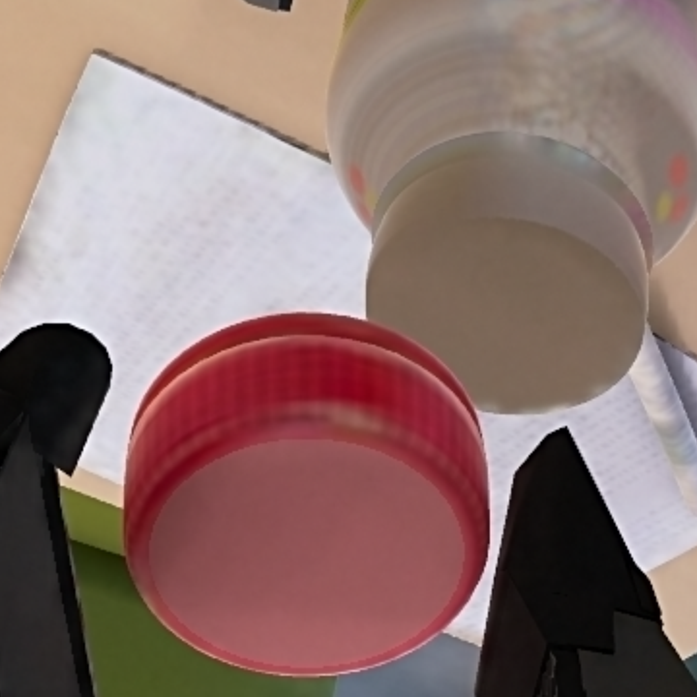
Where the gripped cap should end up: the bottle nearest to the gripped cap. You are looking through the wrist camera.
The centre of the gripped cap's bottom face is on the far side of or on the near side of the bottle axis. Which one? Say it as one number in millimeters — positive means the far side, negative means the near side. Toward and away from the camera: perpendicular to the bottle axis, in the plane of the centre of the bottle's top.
-2.1
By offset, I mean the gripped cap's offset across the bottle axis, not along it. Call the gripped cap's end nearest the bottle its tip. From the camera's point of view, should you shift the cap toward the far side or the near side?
The far side
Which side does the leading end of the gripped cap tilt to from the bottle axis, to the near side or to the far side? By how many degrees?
Far side, 14°
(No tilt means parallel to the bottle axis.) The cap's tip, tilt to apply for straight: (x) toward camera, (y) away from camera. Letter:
x
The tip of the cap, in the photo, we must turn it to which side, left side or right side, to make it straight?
right
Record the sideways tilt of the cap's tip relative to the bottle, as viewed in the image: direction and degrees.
Left, 10°
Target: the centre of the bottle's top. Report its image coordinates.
[503, 324]
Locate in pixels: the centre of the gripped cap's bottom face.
[306, 459]
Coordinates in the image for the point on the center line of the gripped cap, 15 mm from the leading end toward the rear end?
[306, 546]
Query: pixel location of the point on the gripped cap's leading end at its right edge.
[479, 471]
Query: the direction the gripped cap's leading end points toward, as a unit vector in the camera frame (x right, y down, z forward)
[0.02, -0.72, 0.69]
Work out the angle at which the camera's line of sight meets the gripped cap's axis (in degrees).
39°
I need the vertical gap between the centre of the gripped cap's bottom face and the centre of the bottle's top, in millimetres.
29.2 mm
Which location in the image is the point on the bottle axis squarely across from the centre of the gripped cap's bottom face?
[483, 501]
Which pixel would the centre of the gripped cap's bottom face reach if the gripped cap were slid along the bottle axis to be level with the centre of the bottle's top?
[345, 286]
